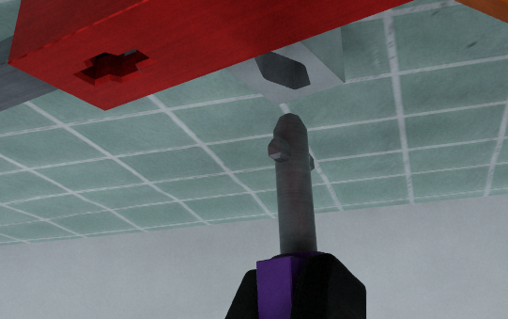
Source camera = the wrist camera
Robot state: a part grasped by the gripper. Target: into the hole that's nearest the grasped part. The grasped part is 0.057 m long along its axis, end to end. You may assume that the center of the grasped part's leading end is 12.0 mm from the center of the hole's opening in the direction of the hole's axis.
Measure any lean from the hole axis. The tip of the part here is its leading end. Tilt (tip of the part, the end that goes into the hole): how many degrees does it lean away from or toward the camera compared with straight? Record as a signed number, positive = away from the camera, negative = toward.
-3°

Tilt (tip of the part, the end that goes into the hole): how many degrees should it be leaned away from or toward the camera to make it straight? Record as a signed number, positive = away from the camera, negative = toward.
3°

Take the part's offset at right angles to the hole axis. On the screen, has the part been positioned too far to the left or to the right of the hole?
It has been positioned too far to the right.

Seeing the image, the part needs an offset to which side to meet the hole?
The left
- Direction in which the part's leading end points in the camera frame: [-0.08, -0.92, 0.38]
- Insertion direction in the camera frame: [-0.05, -0.90, 0.42]

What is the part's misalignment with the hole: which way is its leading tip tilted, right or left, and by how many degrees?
Left, 2 degrees

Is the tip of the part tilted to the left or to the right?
The tip is tilted to the left.

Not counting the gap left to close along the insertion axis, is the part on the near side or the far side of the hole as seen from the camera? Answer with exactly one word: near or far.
far

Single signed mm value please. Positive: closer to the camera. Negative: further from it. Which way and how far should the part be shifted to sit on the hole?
1.9
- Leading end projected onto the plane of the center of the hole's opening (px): (287, 75)
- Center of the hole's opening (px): (283, 71)
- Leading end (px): (288, 114)
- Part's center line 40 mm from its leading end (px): (299, 267)
